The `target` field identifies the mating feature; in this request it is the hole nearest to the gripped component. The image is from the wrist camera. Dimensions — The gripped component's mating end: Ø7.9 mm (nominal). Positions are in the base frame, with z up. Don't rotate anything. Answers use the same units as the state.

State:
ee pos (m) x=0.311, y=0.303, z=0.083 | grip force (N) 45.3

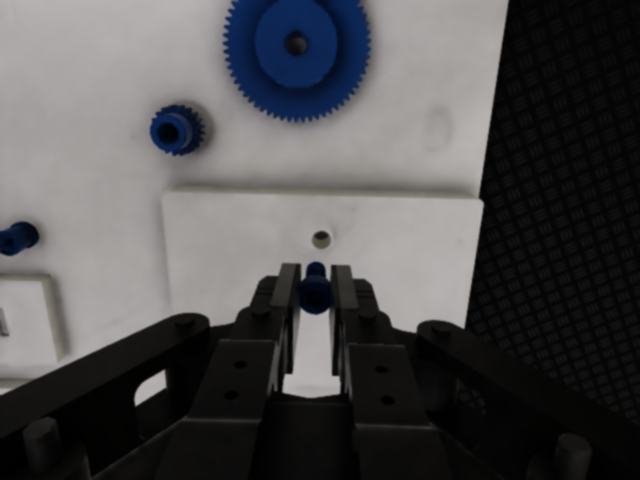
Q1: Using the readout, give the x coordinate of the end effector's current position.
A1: 0.311
